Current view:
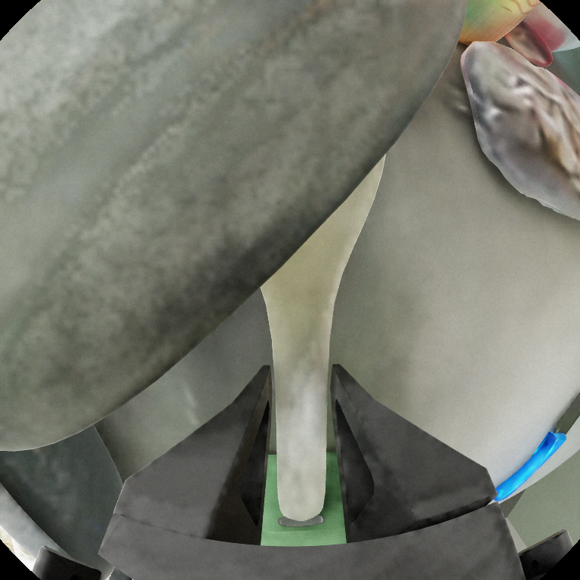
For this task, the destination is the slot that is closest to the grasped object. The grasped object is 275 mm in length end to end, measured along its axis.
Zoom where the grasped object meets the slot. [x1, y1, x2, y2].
[240, 420, 390, 570]
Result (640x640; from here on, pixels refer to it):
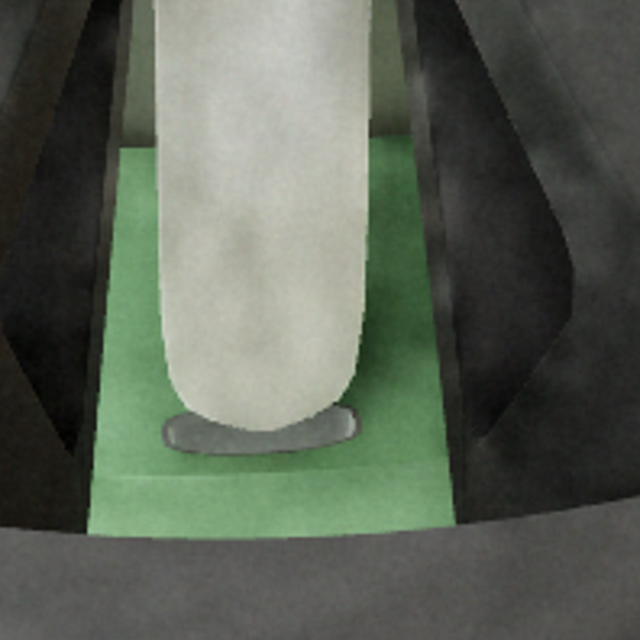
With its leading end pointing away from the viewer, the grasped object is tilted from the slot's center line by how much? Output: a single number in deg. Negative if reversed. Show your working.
Leading end at (262, 410)
50 mm back along its center line: (263, 199)
If it were straight, that would be at (261, 202)
The difference has a component of 3.0 px away from the viewer
At about 5.84 px/mm, that's 3.0 / 5.84 = 0.5 mm
Its rear end leans asin(0.5 / 50) = 1° that way, so its leading end points toward the viewer
Final answer: -1
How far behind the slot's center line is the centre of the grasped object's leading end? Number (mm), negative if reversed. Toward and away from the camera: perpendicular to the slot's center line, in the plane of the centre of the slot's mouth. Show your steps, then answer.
Leading end at (262, 410), slot at (262, 429)
Gap along the axis ≈ 3.4 mm
Pushed straight in, it lands at (262, 421)
Its miss has a component of 7.9 px away from the viewer
Scale that way ≈ 5.21 px/mm
Offset = 7.9 / 5.21 = 1.5 mm
Final answer: 1.5
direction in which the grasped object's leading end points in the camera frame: [0.02, 0.99, 0.15]
